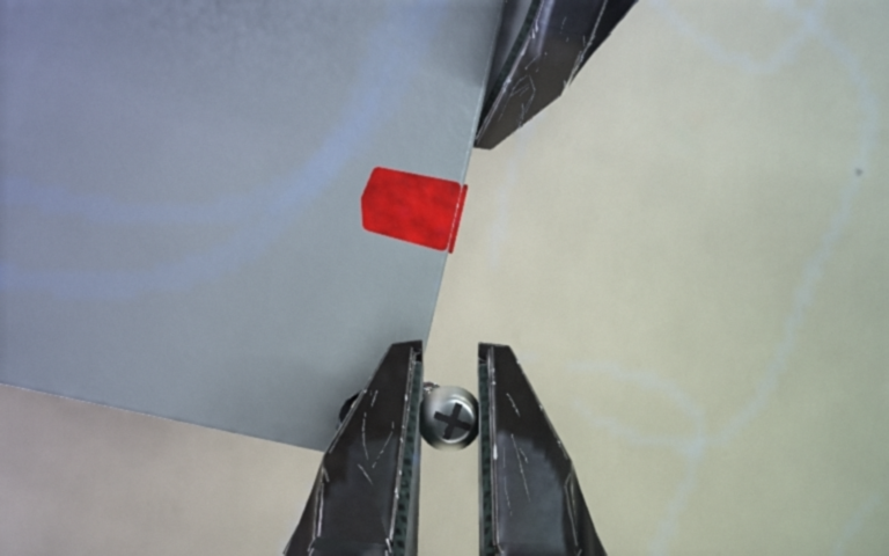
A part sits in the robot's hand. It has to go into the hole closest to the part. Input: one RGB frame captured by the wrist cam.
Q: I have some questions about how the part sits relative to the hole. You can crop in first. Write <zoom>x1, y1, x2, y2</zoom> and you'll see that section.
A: <zoom>290, 280, 540, 530</zoom>
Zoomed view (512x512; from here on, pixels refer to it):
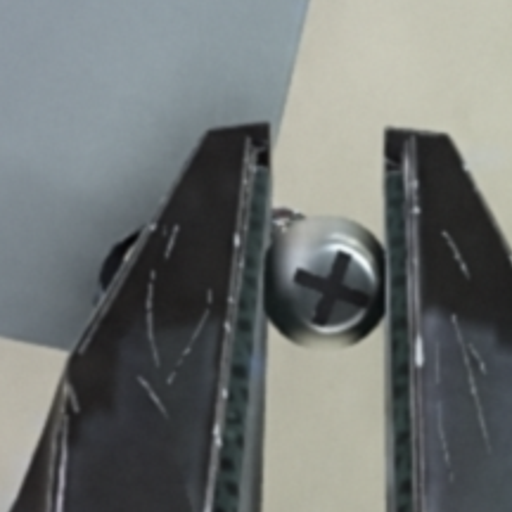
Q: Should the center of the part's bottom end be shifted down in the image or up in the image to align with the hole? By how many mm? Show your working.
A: Leading end at (279, 237), hole at (160, 290)
Gap along the axis ≈ 1.5 mm
Pushed straight in, it lands at (276, 234)
Its miss has a component of 53.7 px up in the image
Scale that way ≈ 15.28 px/mm
Offset = 53.7 / 15.28 = 3.5 mm
Final answer: Down, 3.5 mm
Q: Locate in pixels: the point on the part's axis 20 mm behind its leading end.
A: (321, 278)
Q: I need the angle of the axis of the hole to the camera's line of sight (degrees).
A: 9°
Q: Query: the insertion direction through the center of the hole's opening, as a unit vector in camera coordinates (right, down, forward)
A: [-0.13, 0.00, 0.99]
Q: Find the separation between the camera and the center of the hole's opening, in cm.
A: 13.2 cm
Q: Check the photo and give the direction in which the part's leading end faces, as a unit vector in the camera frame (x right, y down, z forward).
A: [-0.13, 0.01, 0.99]
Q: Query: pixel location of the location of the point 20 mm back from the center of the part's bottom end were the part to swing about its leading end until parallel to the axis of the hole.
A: (318, 280)
